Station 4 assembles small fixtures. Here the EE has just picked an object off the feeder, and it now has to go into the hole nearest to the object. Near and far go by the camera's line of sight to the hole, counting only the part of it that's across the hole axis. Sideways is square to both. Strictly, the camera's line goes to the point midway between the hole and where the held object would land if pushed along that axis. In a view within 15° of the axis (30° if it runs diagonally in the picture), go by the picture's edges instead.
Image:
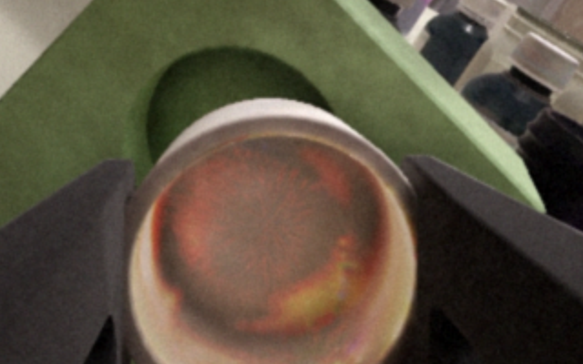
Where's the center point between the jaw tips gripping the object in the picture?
(267, 210)

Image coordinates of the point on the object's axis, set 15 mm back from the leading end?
(275, 273)

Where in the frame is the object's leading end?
(267, 220)

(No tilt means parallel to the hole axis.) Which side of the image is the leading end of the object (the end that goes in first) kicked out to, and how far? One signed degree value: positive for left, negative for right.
8.6°

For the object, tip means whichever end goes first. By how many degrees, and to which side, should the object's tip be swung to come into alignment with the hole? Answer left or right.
8.6 degrees, right

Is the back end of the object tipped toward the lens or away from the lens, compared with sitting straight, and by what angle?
Toward the lens, 11.5°

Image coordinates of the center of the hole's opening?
(231, 157)

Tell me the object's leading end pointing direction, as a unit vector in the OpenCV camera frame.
[-0.08, -0.05, 1.00]

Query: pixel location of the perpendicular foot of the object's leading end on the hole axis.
(195, 209)

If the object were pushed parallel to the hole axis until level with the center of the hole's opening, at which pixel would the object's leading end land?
(291, 166)

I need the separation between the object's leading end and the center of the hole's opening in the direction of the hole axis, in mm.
17 mm
